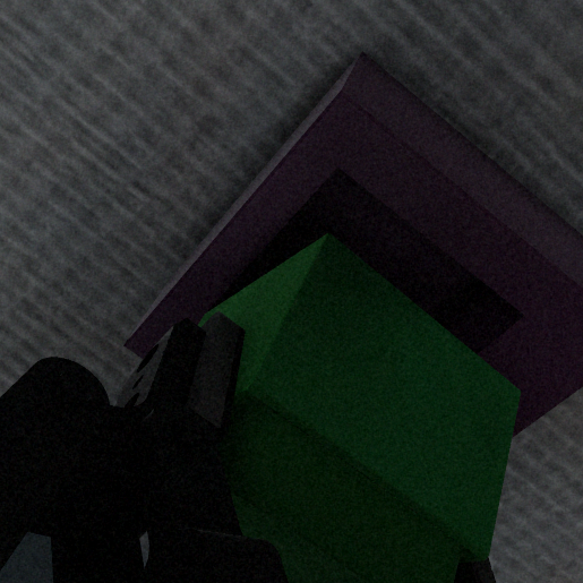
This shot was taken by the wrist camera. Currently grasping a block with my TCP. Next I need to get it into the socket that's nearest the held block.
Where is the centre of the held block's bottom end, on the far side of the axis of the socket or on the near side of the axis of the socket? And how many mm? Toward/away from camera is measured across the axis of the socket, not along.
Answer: Far side, 1 mm
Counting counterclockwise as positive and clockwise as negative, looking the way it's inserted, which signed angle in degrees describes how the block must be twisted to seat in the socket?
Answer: 5°
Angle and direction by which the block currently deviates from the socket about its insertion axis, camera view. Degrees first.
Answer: 5° clockwise
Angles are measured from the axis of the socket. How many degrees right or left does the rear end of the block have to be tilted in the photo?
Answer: 8° right.
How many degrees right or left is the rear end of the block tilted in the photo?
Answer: 8° left.
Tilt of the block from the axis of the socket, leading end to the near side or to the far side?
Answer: Near side
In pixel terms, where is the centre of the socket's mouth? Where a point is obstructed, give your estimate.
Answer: (360, 313)
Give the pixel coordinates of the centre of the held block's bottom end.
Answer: (352, 349)
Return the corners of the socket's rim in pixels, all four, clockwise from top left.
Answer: (337, 166), (524, 315), (379, 434), (206, 311)
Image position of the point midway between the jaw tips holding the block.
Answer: (318, 438)
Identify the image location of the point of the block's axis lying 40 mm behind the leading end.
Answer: (288, 505)
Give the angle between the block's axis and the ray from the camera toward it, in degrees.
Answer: 59°
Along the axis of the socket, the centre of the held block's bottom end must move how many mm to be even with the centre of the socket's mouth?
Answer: 14 mm
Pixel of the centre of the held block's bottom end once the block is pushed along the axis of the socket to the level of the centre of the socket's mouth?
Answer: (361, 315)
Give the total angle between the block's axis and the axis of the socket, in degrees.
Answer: 20°
